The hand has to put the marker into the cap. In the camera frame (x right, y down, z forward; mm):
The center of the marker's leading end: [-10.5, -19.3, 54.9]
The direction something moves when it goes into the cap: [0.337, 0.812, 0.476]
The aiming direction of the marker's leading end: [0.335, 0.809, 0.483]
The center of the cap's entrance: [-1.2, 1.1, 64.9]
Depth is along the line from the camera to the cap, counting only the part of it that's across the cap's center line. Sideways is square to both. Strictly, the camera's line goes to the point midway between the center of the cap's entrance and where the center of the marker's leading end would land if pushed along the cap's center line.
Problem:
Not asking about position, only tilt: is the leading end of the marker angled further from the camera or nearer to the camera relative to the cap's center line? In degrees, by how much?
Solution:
0°
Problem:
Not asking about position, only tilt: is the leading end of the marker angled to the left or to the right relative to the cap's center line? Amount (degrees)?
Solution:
0°
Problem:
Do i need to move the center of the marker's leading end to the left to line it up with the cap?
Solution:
no
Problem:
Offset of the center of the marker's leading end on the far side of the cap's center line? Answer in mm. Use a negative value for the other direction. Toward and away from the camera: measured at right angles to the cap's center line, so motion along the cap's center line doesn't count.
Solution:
1.9
